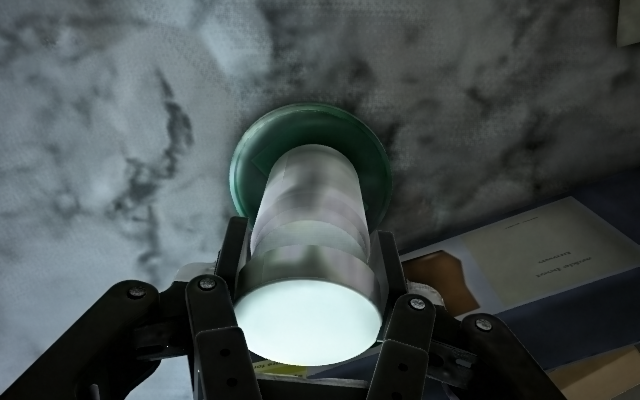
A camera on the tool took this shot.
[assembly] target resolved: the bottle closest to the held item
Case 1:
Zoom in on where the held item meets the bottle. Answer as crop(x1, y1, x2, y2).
crop(210, 140, 440, 370)
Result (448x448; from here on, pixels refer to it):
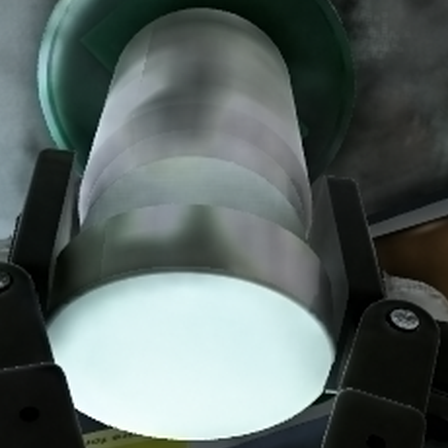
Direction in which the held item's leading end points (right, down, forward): [0.01, -0.67, 0.74]
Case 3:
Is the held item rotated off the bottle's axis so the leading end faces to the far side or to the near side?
Near side
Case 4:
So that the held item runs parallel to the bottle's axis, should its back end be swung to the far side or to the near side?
Near side
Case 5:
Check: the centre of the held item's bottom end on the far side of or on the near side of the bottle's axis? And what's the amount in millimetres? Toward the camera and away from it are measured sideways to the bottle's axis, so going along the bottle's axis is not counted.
Far side, 0.2 mm
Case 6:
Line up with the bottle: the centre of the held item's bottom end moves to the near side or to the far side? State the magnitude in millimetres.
Near side, 0.2 mm
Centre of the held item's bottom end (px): (189, 299)
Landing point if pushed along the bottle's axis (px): (191, 262)
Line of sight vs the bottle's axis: 30.7°
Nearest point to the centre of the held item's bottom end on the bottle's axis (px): (191, 298)
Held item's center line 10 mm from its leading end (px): (187, 347)
